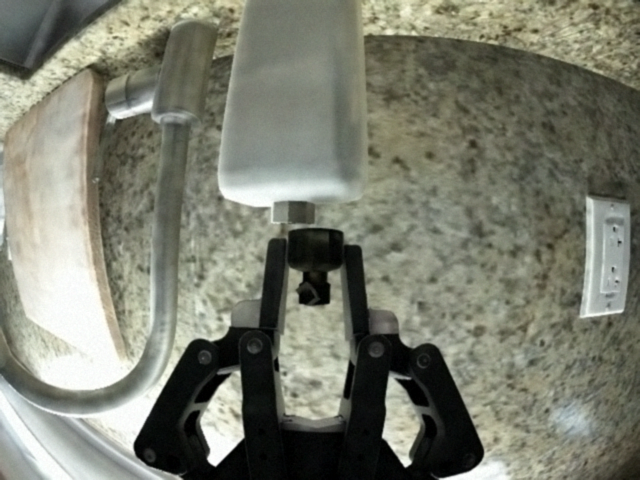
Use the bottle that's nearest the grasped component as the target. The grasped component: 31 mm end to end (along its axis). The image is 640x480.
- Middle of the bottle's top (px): [292, 223]
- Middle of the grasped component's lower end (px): [316, 231]
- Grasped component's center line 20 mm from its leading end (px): [314, 279]
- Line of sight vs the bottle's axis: 88°
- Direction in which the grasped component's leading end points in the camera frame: [0.03, -1.00, 0.10]
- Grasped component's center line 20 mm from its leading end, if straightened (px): [314, 279]
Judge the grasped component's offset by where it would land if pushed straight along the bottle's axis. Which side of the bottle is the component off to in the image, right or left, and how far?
Right, 10 mm
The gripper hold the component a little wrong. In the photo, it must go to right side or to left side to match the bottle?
Left side
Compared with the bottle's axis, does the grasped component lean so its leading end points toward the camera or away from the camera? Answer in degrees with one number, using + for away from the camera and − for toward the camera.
7
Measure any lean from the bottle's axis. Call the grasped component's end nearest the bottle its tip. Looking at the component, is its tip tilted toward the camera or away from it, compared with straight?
away
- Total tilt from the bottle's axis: 7°
